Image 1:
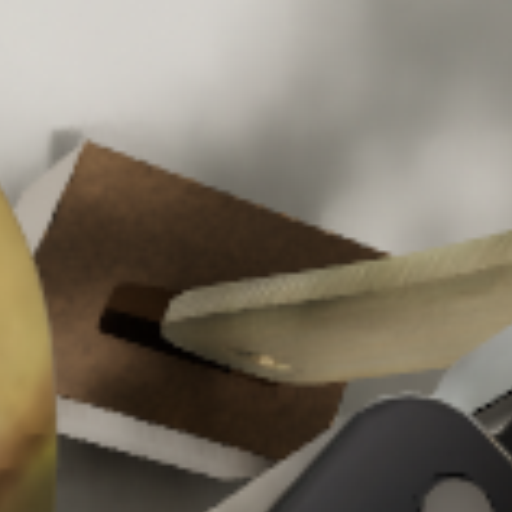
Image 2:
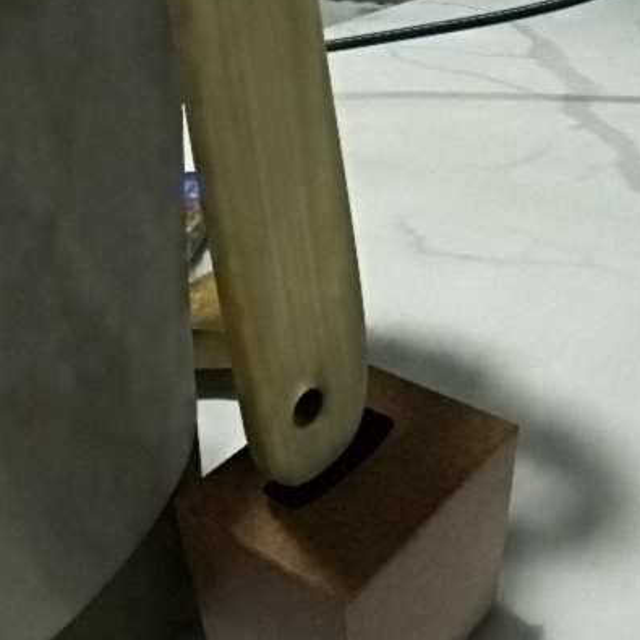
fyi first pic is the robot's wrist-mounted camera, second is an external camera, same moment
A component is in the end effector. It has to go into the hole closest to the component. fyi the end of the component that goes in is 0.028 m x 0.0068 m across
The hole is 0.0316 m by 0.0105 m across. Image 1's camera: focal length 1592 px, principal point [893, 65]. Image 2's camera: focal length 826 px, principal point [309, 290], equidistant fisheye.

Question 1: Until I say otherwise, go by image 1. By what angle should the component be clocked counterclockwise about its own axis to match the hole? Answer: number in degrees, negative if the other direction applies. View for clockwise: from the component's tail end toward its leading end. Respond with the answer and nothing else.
3
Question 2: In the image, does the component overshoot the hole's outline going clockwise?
Yes.
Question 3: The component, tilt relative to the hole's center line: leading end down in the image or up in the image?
Up
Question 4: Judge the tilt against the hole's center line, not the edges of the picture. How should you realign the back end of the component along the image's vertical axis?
Tilt it up
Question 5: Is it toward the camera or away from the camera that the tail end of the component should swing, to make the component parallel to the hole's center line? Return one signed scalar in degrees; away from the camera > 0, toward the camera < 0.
-3
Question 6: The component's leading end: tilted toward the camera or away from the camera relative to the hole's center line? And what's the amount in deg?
3° toward
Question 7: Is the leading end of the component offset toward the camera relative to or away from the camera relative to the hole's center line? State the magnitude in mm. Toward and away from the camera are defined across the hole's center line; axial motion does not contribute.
2.0 mm away
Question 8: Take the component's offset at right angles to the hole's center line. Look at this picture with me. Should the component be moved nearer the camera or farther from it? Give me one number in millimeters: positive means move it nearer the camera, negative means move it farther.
+2.0 mm
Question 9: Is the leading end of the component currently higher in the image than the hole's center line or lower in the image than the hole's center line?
Lower
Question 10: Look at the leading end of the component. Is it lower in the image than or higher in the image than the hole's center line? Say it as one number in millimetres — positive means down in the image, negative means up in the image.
3.1
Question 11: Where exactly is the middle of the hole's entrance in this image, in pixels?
[200, 331]
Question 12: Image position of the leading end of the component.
[217, 345]
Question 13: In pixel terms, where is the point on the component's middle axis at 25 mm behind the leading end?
[272, 333]
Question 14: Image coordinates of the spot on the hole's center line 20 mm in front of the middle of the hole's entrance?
[235, 320]
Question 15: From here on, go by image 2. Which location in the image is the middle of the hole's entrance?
[334, 456]
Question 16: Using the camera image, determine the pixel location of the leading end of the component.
[318, 462]
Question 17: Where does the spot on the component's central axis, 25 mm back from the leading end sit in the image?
[305, 360]
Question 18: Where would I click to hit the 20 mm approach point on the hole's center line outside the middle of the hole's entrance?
[329, 372]
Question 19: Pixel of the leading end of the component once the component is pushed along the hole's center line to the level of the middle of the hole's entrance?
[318, 463]
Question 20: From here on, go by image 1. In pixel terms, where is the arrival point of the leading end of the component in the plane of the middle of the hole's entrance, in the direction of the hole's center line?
[217, 345]
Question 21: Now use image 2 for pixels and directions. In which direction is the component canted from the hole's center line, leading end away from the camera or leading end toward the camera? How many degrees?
3° away
